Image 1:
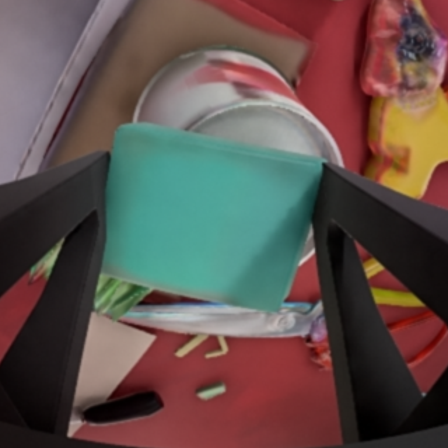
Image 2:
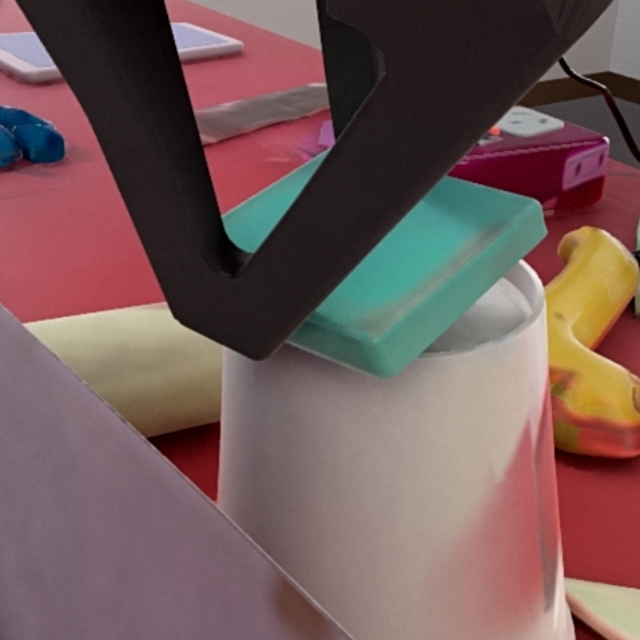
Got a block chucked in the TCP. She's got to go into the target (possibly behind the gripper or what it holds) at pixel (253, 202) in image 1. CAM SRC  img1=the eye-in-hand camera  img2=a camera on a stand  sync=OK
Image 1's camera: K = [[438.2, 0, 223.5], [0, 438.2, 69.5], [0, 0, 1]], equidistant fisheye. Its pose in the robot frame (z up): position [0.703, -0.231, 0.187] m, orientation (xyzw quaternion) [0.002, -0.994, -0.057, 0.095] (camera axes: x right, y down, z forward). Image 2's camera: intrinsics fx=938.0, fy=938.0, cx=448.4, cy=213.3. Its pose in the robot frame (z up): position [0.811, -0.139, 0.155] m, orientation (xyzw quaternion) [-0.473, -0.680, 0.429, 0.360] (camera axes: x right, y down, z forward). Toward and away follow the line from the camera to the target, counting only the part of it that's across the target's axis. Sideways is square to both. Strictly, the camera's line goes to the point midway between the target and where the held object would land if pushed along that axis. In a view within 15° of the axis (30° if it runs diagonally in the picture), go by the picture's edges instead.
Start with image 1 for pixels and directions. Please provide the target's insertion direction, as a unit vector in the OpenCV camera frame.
[-0.19, -0.11, 0.98]
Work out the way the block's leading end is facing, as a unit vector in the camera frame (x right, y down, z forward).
[-0.03, -0.10, 0.99]
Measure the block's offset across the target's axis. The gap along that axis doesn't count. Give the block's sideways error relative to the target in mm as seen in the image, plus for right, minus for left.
-10.1 mm
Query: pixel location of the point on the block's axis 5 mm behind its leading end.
(216, 227)
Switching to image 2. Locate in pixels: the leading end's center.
(371, 265)
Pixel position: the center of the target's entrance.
(389, 276)
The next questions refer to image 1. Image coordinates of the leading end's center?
(216, 218)
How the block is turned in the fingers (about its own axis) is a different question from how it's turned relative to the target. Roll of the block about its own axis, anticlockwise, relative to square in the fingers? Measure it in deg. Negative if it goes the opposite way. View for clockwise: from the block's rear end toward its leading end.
-8.7
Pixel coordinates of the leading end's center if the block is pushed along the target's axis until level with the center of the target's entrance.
(211, 207)
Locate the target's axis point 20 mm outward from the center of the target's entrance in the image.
(275, 237)
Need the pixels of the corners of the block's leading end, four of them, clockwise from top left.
(134, 118), (330, 157), (286, 298), (111, 266)
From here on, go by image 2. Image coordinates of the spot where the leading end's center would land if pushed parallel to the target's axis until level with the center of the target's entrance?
(369, 304)
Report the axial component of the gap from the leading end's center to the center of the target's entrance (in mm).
6.8
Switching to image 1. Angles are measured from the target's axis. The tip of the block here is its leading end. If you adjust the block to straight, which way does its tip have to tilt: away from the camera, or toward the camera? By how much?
Toward the camera, 4.7 degrees
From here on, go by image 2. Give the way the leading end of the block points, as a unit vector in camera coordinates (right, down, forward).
[-0.02, 0.86, 0.51]
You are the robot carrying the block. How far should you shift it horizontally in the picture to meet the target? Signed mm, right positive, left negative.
+3.0 mm
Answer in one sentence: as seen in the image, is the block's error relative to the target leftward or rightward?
Its error is leftward.
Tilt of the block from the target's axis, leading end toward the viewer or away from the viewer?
Away
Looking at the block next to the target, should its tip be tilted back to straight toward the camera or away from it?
Its tip should be tilted back toward the camera.
